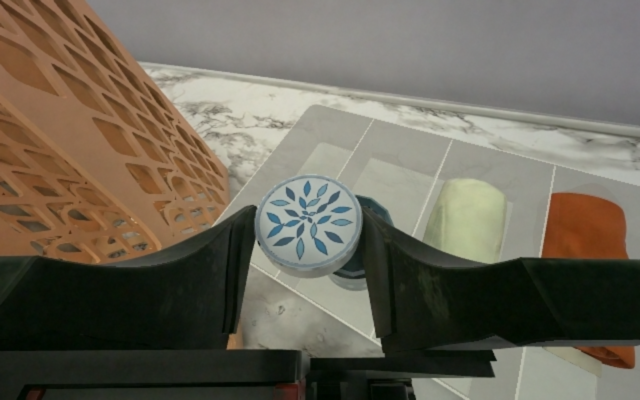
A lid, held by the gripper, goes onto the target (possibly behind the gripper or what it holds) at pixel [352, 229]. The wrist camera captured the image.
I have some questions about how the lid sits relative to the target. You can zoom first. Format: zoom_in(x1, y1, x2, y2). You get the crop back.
zoom_in(180, 120, 460, 400)
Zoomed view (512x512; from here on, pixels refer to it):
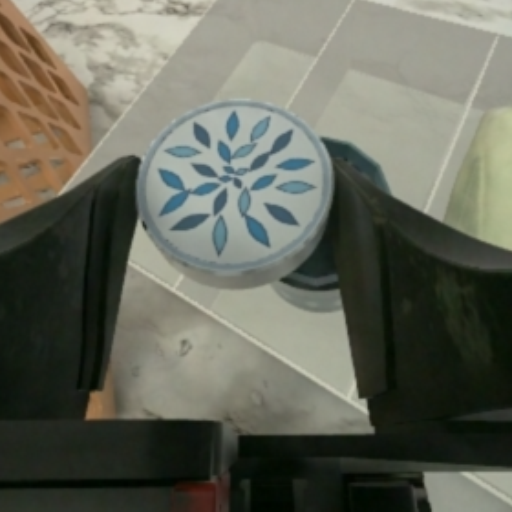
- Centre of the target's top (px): (314, 200)
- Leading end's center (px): (238, 197)
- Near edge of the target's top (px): (339, 274)
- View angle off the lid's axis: 27°
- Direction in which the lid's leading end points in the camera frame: [0.05, 0.54, 0.84]
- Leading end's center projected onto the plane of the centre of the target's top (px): (245, 211)
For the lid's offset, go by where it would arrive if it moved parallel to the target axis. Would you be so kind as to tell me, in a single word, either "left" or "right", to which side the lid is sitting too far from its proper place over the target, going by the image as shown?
left
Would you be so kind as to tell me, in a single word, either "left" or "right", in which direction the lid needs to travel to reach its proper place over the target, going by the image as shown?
right
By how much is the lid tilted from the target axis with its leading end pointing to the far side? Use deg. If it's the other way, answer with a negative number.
-2
